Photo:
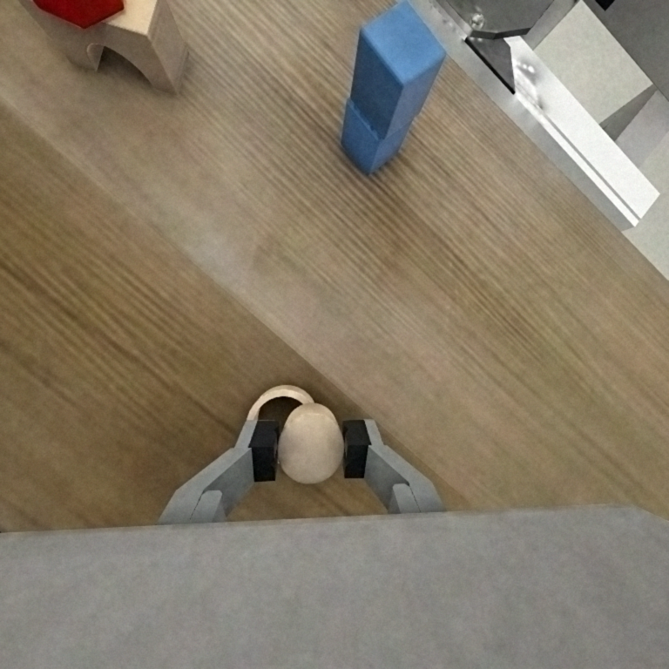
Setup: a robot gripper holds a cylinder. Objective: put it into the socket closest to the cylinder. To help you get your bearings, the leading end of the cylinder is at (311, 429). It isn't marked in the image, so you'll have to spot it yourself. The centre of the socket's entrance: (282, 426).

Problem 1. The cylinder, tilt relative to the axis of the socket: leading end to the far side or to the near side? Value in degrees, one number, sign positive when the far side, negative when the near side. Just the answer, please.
6

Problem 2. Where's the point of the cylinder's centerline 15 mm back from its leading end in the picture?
(311, 438)

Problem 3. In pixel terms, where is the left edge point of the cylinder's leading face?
(284, 426)

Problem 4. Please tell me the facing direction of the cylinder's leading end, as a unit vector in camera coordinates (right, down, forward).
[-0.10, 0.13, 0.99]

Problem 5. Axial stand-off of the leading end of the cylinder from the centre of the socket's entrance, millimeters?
2 mm

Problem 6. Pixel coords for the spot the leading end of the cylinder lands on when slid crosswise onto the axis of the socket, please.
(281, 427)

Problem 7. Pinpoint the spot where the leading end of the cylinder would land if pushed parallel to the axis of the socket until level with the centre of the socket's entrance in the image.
(311, 427)

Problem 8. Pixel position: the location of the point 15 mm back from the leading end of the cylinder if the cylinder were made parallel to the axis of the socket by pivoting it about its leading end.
(311, 441)
